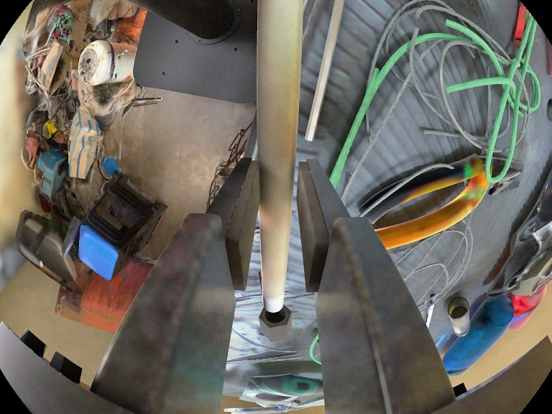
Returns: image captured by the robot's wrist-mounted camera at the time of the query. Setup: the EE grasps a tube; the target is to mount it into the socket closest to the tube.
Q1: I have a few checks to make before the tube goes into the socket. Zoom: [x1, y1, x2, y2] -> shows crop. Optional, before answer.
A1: [220, 250, 320, 350]
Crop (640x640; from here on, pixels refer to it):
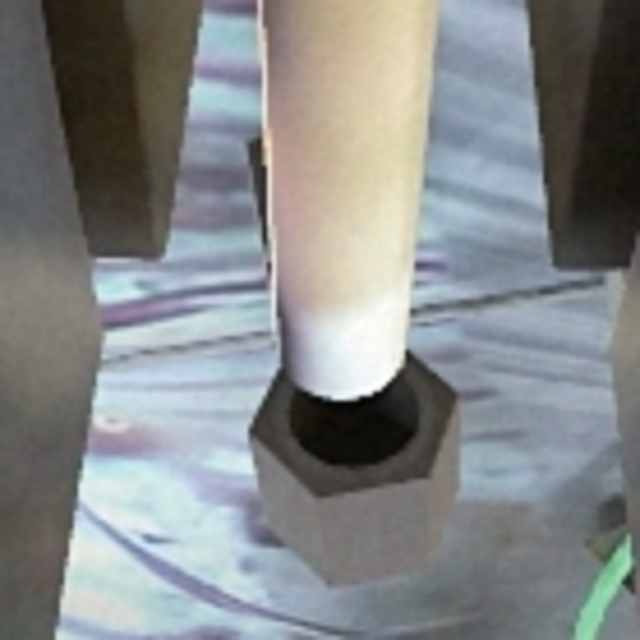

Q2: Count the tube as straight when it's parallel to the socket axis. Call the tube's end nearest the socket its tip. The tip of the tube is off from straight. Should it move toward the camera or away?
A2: toward

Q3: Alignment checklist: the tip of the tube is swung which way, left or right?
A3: left

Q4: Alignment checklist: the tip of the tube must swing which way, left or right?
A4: right
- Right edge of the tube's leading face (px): (406, 341)
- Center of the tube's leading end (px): (340, 346)
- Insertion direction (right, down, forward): [0.05, 0.86, 0.50]
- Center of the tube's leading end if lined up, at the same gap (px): (349, 361)
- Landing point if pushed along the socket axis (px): (346, 397)
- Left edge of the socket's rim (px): (287, 417)
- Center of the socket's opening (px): (354, 412)

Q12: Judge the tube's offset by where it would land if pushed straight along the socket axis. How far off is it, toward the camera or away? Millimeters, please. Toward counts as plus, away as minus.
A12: -2.3 mm

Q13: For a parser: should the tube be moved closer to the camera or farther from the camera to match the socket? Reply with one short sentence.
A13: It should be moved closer to the camera.
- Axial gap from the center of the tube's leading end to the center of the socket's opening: 11.4 mm
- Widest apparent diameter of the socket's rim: 132 px
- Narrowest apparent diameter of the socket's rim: 107 px
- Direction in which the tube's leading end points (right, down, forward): [-0.02, 0.81, 0.59]
